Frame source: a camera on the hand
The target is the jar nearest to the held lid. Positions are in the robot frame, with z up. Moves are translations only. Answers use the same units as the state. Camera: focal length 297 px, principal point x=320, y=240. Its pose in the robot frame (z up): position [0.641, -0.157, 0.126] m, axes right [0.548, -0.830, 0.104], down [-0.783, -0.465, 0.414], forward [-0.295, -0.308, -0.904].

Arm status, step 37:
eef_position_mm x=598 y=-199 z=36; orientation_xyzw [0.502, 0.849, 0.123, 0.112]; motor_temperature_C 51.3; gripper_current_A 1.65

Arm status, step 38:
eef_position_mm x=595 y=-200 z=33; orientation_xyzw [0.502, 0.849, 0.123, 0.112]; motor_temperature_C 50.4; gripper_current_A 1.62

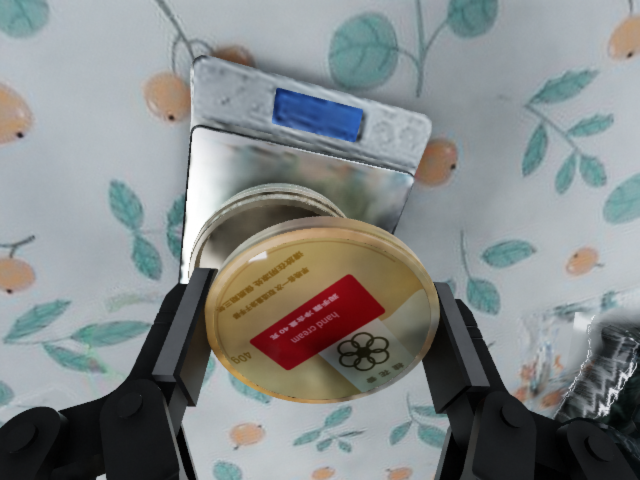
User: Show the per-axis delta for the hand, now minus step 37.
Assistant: x=-3 y=-1 z=-3
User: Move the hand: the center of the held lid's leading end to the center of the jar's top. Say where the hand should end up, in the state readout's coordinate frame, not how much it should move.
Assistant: x=586 y=-188 z=10
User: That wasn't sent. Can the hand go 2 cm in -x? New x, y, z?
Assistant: x=575 y=-200 z=33
